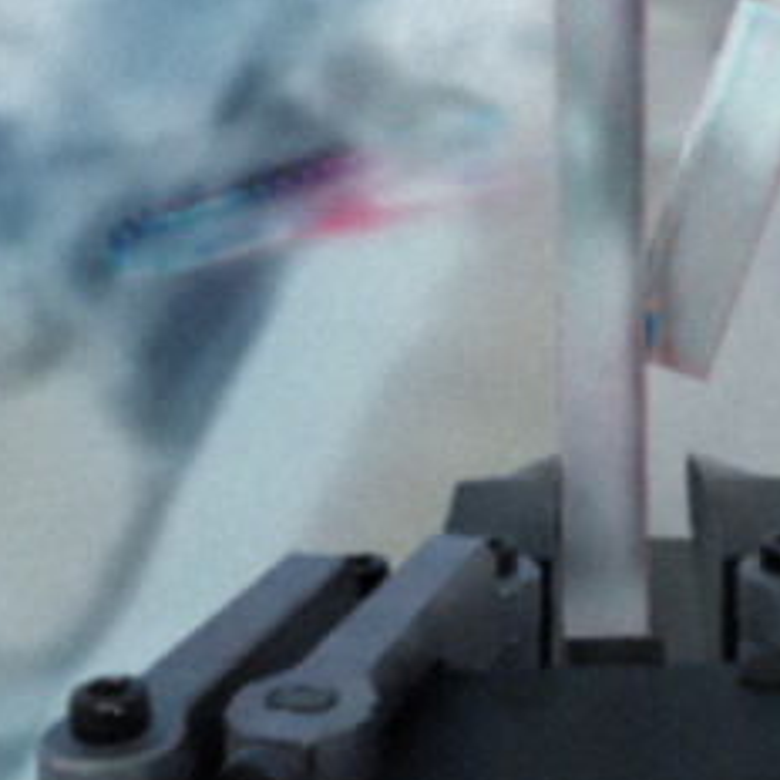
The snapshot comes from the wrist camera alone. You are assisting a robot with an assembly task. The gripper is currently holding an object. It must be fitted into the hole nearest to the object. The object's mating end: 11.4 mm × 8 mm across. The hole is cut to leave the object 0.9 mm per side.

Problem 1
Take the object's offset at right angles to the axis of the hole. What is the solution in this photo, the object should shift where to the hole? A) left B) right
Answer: B

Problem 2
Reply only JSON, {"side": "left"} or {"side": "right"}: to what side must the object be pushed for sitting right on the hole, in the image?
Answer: {"side": "right"}

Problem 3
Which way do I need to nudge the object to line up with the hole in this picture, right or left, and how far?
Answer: Right, 1.9 mm

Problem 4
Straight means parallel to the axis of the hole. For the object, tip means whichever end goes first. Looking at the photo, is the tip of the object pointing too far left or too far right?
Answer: It's pointing too far right.

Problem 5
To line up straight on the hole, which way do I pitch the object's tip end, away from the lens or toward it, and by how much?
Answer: Away from the lens, 4°

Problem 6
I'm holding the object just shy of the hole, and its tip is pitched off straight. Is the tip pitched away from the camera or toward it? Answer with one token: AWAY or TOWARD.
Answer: TOWARD

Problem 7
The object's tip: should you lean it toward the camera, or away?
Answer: away
